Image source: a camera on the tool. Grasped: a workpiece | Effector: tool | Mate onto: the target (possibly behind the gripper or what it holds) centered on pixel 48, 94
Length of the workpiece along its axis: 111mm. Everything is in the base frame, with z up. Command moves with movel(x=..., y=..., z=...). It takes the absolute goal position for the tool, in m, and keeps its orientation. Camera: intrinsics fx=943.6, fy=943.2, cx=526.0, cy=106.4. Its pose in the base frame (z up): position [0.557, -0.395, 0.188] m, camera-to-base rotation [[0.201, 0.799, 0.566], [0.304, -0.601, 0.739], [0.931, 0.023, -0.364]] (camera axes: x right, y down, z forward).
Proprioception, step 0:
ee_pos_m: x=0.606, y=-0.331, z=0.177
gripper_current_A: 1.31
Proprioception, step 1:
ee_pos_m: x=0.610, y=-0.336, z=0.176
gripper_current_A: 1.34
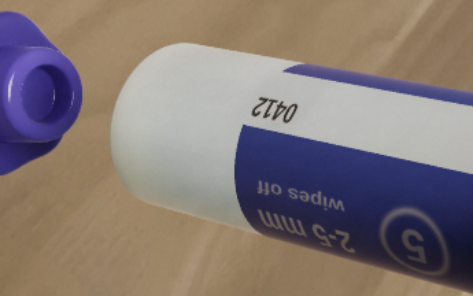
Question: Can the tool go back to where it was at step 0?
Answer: movel(x=0.606, y=-0.331, z=0.177)
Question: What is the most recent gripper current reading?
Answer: 1.34 A
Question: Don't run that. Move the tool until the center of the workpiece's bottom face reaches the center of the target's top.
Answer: movel(x=0.608, y=-0.334, z=0.157)
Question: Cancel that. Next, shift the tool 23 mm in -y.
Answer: movel(x=0.610, y=-0.359, z=0.176)
